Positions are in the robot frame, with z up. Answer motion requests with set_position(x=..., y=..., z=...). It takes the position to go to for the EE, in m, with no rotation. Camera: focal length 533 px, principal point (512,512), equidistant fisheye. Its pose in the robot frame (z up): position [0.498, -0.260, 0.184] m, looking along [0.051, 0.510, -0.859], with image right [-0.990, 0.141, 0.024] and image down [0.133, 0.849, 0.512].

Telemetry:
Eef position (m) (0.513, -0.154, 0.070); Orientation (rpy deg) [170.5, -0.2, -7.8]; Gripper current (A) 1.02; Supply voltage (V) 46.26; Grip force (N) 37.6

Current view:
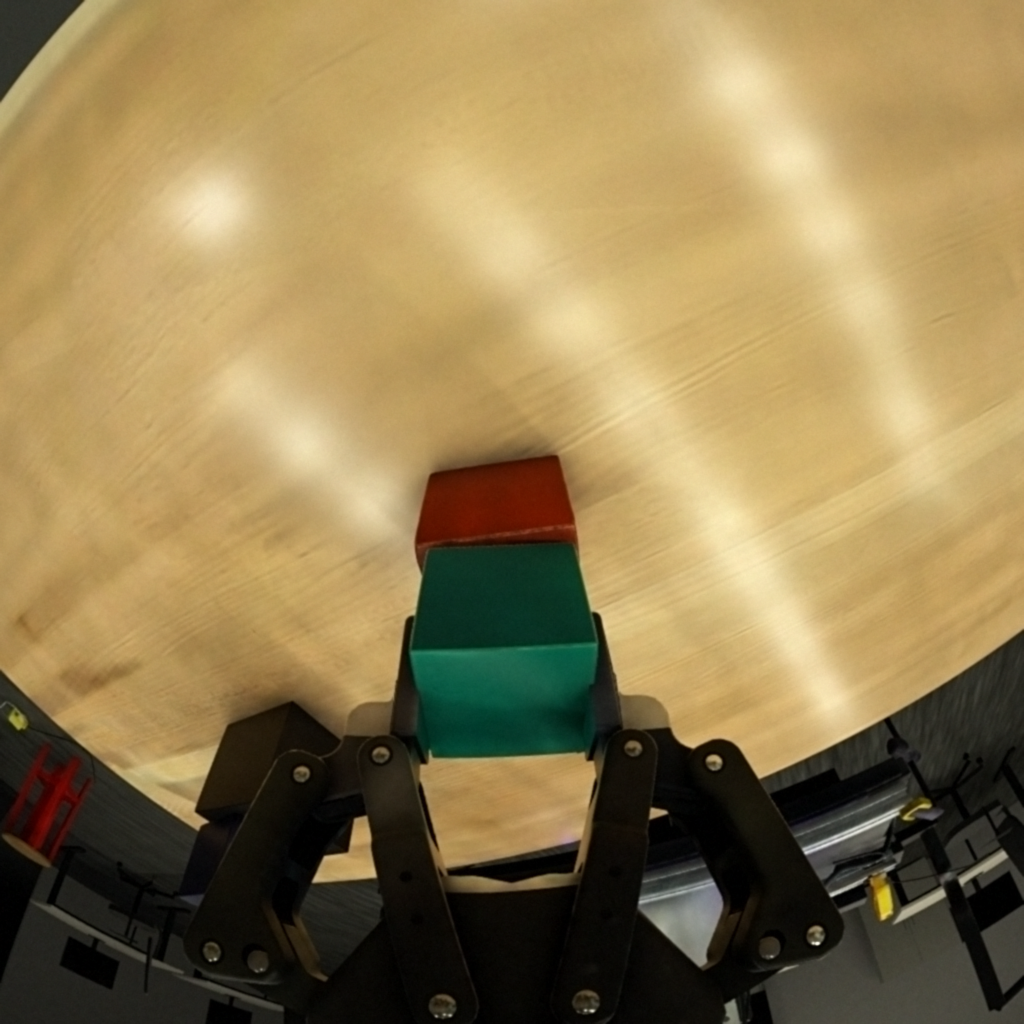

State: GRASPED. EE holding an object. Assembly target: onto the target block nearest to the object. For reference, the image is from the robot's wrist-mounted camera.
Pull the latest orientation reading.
[170.5, -0.2, -7.8]

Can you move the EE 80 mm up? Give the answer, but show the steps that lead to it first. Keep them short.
Now at (0.513, -0.154, 0.070)
Move by (0.000, 0.000, 0.080)
x: 0.513 + 0.000 = 0.513
y: -0.154 + 0.000 = -0.154
z: 0.070 + 0.080 = 0.150
Answer: set_position(x=0.513, y=-0.154, z=0.150)
